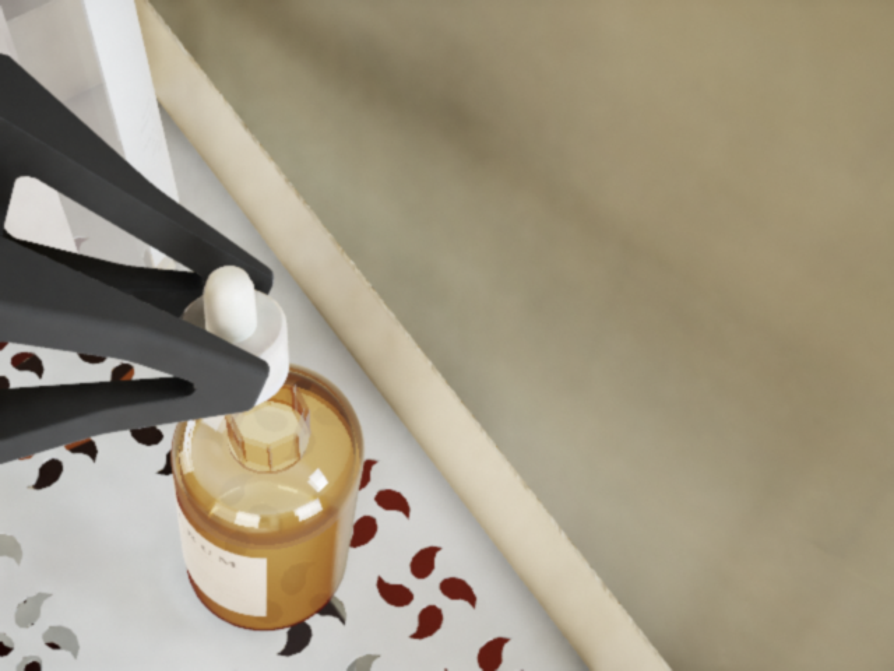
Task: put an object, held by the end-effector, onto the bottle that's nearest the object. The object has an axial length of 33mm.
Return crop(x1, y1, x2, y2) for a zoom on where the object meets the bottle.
crop(70, 170, 400, 500)
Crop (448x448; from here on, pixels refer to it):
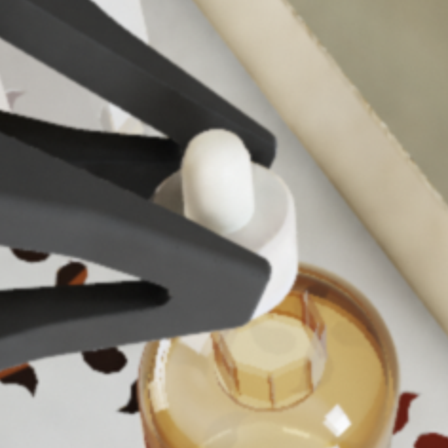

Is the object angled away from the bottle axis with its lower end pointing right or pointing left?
Right

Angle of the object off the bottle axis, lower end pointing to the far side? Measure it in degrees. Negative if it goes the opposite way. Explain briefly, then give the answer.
If it were straight, the object would be seen about 28° from end-on
It's seen about 40° from end-on
Its tail end leans 40 - 28 = 12° to the far side, so its lower end points to the near side
Final answer: -12
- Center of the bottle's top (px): (268, 327)
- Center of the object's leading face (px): (224, 268)
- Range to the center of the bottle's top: 38.3 cm
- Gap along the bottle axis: 22.4 mm
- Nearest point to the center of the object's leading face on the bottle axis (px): (263, 267)
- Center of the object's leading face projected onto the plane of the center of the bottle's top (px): (231, 328)
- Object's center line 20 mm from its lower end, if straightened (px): (217, 208)
